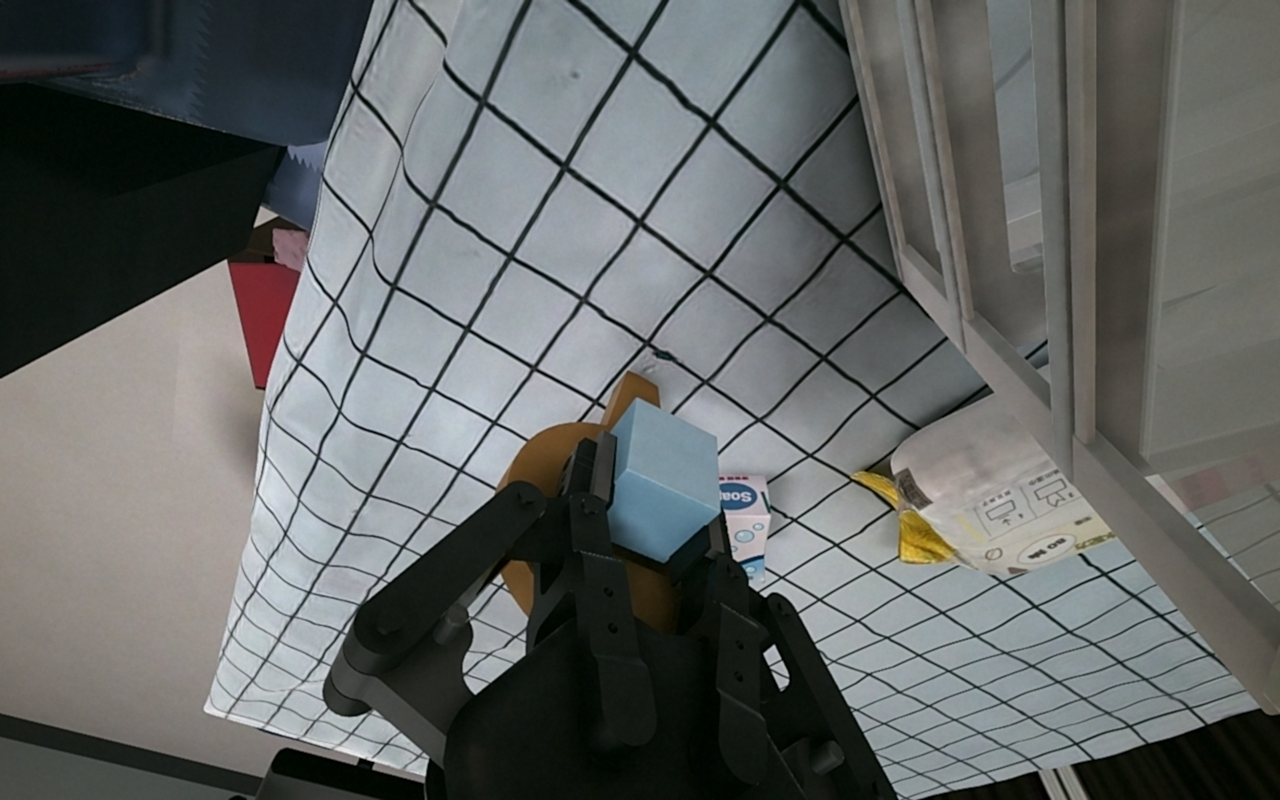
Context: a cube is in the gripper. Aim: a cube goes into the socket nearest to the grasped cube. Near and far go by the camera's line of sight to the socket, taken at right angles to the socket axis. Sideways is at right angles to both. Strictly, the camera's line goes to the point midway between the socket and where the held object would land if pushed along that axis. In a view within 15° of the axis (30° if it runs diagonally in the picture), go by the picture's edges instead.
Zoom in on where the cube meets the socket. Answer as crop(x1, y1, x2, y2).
crop(510, 420, 720, 630)
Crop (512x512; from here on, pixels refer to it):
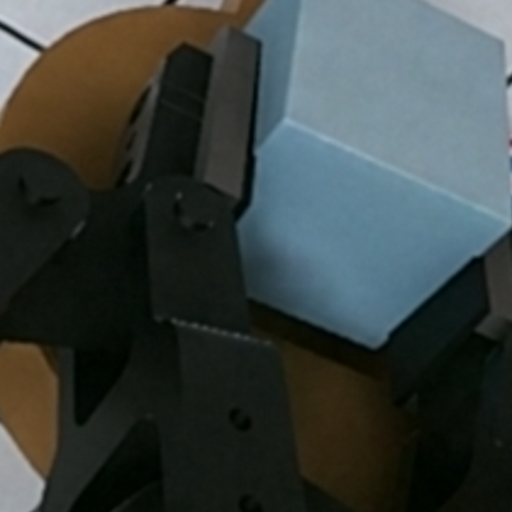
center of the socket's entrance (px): [294, 242]
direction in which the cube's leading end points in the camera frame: [-0.50, 0.65, 0.58]

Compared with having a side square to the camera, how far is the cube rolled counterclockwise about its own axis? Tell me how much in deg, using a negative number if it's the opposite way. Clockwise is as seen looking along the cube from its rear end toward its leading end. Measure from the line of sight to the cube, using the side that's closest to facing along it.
27
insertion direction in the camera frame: [-0.53, 0.67, 0.52]
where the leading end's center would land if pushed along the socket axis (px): [273, 223]

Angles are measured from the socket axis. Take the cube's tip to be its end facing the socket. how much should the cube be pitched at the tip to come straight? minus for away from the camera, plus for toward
+4°
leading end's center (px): [284, 211]
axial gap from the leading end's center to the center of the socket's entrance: 3 mm
